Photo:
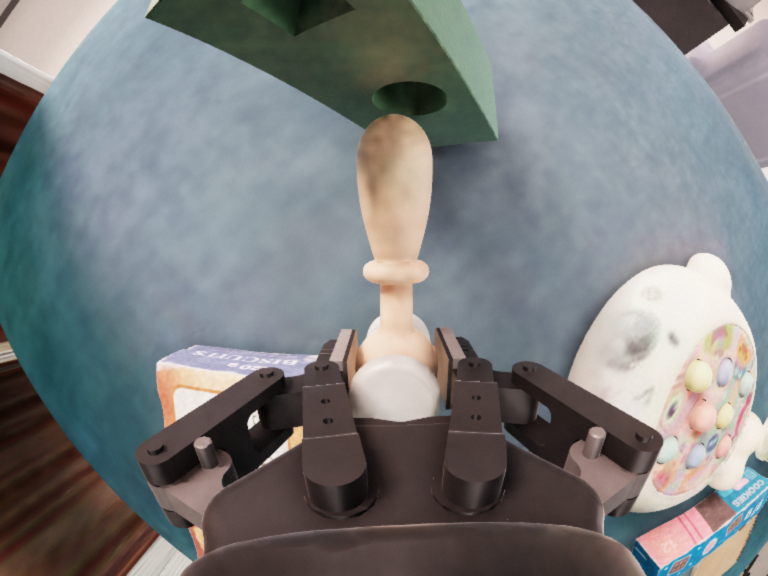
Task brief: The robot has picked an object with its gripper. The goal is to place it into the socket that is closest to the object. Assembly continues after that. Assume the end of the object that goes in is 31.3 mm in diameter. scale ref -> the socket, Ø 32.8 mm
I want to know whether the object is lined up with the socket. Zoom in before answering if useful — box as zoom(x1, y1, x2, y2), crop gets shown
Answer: zoom(140, 0, 560, 420)
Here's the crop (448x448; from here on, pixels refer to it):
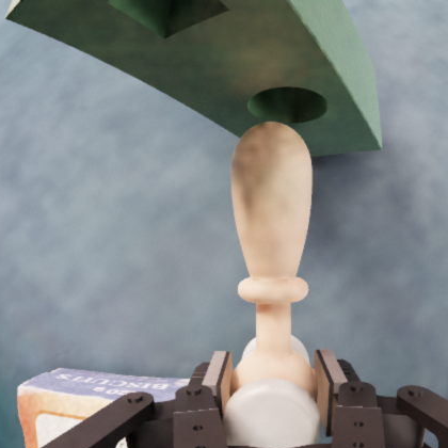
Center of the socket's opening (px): x=287, y=106
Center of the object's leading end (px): x=270, y=123
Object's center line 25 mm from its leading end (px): x=271, y=183
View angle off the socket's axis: 61 deg
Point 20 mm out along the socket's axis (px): x=288, y=150
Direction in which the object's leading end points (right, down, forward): [-0.01, -0.98, -0.19]
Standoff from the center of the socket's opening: 9 mm
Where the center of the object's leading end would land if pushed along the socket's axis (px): x=270, y=103
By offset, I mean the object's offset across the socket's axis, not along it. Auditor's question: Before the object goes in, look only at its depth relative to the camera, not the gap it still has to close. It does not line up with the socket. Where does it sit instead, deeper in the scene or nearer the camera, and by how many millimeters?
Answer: Nearer the camera, 3 mm
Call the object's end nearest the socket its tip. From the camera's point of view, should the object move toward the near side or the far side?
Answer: Toward the far side.
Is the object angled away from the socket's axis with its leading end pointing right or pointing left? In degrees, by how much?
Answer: 1 deg left
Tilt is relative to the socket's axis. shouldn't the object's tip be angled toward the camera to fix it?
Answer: no
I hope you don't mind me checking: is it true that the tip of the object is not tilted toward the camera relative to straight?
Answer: No
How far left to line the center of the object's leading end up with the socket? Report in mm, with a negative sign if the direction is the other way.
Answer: -7
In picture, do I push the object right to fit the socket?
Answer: Yes
